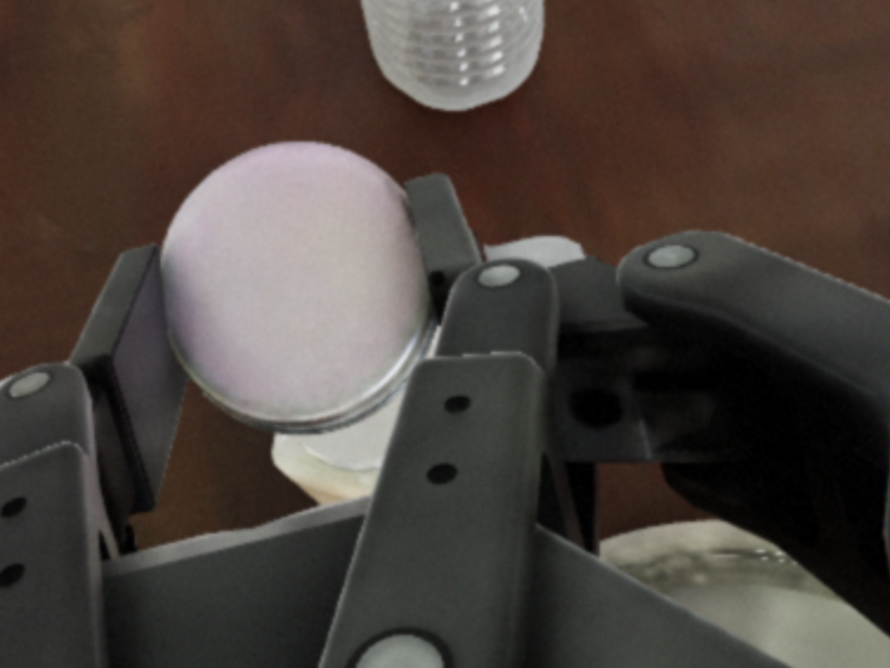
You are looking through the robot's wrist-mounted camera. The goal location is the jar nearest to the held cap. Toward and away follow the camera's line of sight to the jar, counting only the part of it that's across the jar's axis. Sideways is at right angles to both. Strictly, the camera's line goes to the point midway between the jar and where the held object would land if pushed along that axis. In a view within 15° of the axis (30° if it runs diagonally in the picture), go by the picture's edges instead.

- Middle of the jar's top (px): [352, 371]
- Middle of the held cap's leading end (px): [302, 287]
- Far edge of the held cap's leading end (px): [238, 175]
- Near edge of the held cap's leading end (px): [375, 415]
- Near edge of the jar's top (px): [397, 449]
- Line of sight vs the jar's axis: 16.6°
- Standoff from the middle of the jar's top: 78 mm
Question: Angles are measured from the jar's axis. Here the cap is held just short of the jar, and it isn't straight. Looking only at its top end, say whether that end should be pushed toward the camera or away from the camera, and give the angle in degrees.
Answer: Away from the camera, 6.6°
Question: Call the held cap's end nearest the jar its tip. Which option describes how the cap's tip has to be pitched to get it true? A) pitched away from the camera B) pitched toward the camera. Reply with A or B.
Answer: B
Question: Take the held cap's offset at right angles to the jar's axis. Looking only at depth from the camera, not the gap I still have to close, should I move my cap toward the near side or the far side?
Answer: Toward the far side.
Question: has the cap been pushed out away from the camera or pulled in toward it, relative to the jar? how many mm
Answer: pulled in toward the camera, 8 mm
